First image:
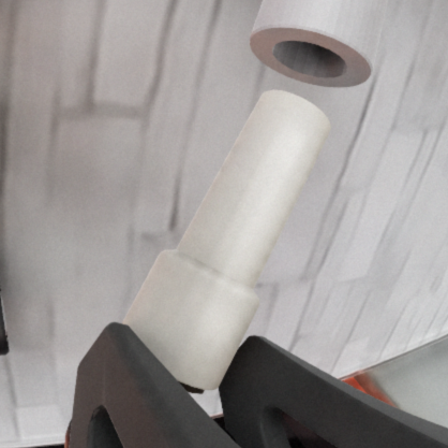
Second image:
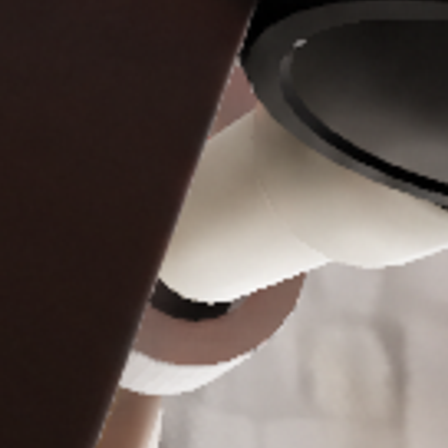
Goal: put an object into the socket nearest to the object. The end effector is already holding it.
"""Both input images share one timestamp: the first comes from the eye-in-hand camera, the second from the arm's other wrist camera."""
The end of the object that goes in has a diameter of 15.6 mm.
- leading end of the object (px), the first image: [296, 111]
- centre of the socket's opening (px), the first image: [309, 60]
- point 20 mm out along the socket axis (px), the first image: [284, 149]
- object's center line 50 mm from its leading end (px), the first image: [179, 337]
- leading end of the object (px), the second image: [208, 229]
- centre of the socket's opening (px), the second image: [195, 248]
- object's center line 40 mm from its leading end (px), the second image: [375, 140]
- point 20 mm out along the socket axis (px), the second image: [223, 212]
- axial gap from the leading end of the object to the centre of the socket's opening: 11.7 mm
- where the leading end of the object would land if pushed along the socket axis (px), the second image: [193, 249]
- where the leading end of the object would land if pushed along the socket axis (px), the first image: [310, 60]
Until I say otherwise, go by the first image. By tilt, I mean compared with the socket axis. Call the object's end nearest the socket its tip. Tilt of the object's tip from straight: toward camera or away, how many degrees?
Away, 5°
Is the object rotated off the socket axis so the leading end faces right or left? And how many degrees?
right, 11°
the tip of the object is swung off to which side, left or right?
right
